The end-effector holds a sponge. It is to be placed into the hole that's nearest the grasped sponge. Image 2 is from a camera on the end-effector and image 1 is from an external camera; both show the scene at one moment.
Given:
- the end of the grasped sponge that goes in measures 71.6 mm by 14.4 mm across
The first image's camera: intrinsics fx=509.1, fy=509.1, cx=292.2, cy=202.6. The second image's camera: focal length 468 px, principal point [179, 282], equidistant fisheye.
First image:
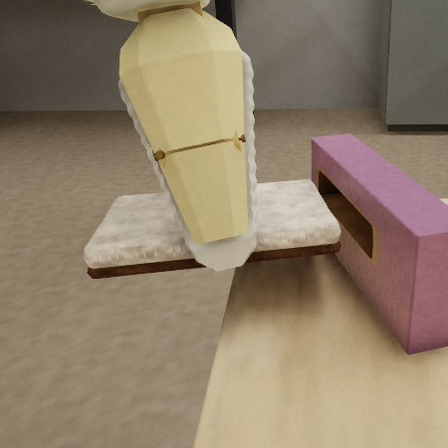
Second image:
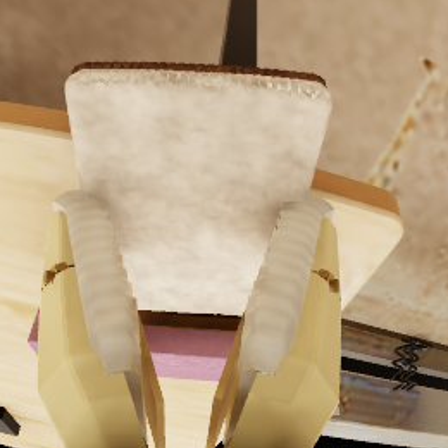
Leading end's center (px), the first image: [326, 211]
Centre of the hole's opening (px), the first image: [342, 209]
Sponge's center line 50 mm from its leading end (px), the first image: [223, 221]
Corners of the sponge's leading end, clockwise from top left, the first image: [313, 179], [343, 223], [343, 251], [314, 202]
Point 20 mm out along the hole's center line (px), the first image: [303, 214]
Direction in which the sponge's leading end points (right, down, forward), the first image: [0.99, -0.09, 0.12]
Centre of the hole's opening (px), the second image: [189, 311]
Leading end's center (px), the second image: [188, 302]
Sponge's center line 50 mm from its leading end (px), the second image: [192, 218]
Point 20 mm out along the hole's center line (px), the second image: [185, 284]
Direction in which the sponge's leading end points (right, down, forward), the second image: [-0.01, 0.60, 0.80]
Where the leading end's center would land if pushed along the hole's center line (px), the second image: [189, 312]
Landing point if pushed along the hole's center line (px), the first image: [342, 209]
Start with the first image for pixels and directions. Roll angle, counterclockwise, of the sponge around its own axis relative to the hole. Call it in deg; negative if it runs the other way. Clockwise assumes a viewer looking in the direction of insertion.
+6
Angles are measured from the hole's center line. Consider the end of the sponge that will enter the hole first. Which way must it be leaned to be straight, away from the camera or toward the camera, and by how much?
Away from the camera, 7°
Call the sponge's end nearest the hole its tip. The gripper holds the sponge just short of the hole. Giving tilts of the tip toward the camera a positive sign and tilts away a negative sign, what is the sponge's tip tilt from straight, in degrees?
+7°
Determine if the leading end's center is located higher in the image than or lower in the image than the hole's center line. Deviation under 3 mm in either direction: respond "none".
none
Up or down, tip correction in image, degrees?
Up 2°
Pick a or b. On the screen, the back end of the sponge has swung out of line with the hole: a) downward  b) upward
b
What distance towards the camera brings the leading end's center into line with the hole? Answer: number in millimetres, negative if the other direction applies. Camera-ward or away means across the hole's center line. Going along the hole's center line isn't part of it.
0
